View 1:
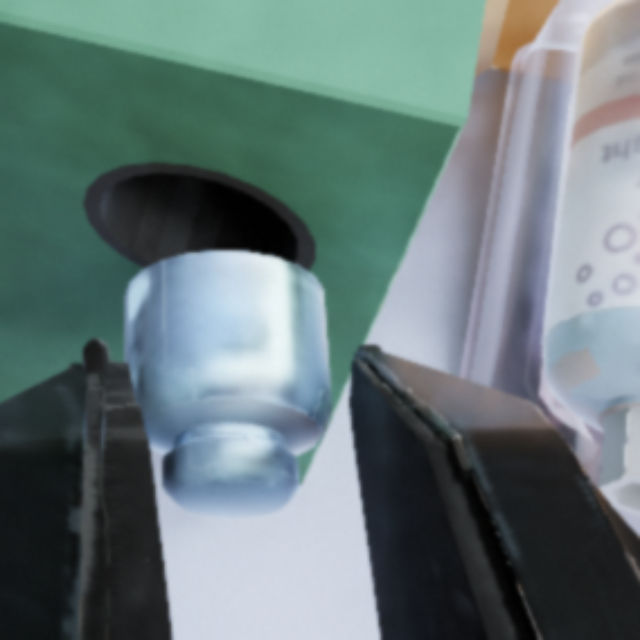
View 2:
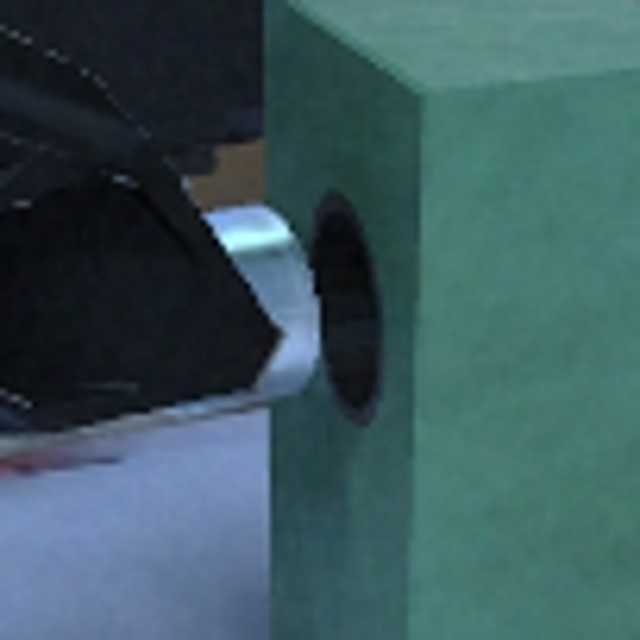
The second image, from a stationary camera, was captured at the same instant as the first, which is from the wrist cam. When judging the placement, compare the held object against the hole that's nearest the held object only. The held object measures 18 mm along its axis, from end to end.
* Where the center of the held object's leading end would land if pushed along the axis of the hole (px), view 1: (243, 222)
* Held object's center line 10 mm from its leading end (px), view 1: (228, 403)
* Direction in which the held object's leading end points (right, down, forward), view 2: [0.95, -0.19, 0.25]
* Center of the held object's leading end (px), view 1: (224, 296)
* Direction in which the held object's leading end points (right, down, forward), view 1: [0.01, -0.85, 0.53]
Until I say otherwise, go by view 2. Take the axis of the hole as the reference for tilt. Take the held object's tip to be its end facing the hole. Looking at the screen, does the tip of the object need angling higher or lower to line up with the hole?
Lower
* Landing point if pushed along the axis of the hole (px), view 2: (358, 289)
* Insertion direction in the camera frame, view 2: [0.99, -0.12, 0.01]
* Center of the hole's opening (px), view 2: (344, 309)
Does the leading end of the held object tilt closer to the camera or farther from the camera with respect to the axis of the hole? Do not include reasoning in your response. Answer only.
Farther
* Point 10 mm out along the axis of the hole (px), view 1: (172, 325)
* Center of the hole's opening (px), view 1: (198, 231)
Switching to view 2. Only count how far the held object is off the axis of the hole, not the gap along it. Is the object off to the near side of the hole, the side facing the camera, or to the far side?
near
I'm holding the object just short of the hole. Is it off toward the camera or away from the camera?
It's off toward the camera.
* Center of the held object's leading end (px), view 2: (270, 299)
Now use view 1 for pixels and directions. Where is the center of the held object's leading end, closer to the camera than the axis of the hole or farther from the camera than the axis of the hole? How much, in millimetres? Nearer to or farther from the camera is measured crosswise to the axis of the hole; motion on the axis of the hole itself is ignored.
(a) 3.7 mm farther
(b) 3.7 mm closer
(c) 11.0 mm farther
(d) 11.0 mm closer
b
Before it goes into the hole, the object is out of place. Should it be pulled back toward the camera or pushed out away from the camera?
Pushed out
